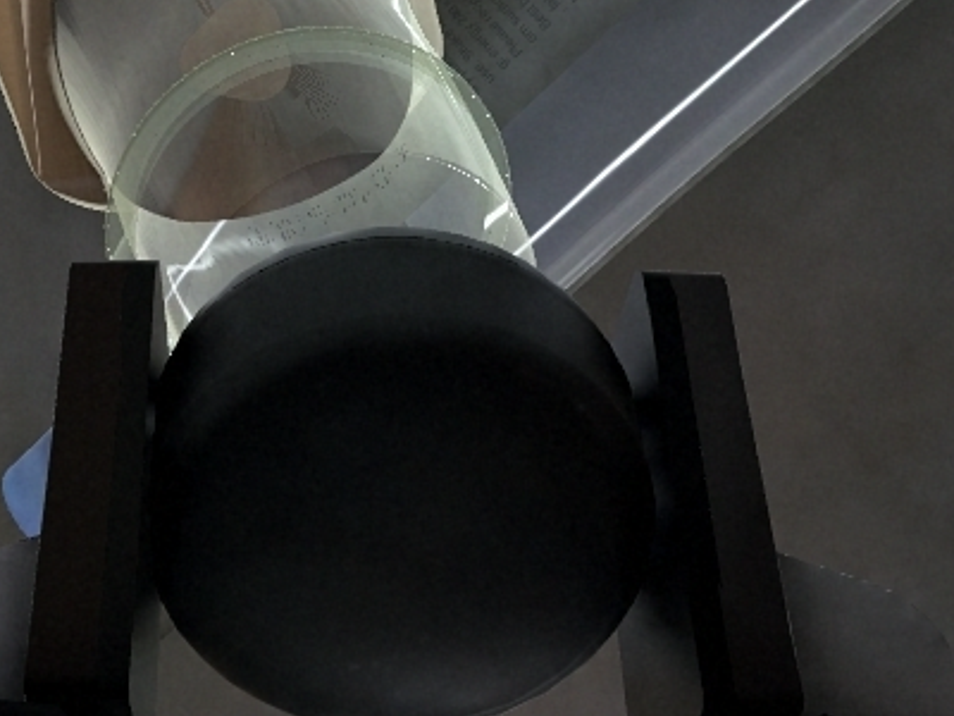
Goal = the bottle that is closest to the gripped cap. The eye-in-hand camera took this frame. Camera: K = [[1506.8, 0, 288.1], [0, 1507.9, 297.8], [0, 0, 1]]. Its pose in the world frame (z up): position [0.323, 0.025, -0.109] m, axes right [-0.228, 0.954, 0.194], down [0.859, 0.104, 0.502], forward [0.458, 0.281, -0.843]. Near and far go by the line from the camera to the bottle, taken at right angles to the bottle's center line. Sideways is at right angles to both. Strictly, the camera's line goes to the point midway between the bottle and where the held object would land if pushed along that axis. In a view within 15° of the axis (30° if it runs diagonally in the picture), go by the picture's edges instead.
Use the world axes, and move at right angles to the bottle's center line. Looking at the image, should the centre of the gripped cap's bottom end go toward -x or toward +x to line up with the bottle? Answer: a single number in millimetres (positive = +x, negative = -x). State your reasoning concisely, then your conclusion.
Move to the right ≈ 2.2 mm, along [-0.57, 0.82, 0.00]
Move further from the camera ≈ -8.1 mm, along [0.82, 0.57, 0.00]
x: 2.2 × -0.57 + -8.1 × 0.82 = -7.9 mm
So: -7.9
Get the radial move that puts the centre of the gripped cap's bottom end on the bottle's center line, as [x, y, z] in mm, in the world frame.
[-7.9, -2.8, 0.0]
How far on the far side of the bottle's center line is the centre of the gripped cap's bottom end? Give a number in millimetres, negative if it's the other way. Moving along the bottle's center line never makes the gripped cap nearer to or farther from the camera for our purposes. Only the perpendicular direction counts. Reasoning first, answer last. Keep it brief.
Leading end at (388, 437), bottle at (365, 320)
Gap along the axis ≈ 5.3 mm
Pushed straight on, it lands at (372, 401)
Its miss has a component of 77.1 px further from the camera
Scale that way ≈ 9.5 px/mm
Offset = 77.1 / 9.5 = 8.1 mm
So: 8.1
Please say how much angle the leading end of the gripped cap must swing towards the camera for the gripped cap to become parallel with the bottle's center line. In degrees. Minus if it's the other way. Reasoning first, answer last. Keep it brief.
Leading end at (388, 437)
10 mm back along its center line: (395, 506)
If it were straight, that would be at (419, 511)
The difference has a component of 12.2 px nearer to the camera
At about 9.7 px/mm, that's 12.2 / 9.7 = 1.3 mm
Its tail end leans asin(1.3 / 10) = 7° that way, so its leading end points further from the camera
So: 7
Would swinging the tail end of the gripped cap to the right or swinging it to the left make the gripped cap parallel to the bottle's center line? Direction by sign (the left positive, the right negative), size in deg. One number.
-9
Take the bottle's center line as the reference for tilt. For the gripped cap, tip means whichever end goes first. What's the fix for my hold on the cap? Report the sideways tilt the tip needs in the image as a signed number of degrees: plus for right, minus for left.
-9°
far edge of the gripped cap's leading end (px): (461, 612)
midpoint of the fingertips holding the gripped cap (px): (386, 320)
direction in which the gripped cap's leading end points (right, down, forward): [0.00, -0.46, 0.89]
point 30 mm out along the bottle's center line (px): (471, 550)
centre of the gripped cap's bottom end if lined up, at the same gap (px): (380, 354)
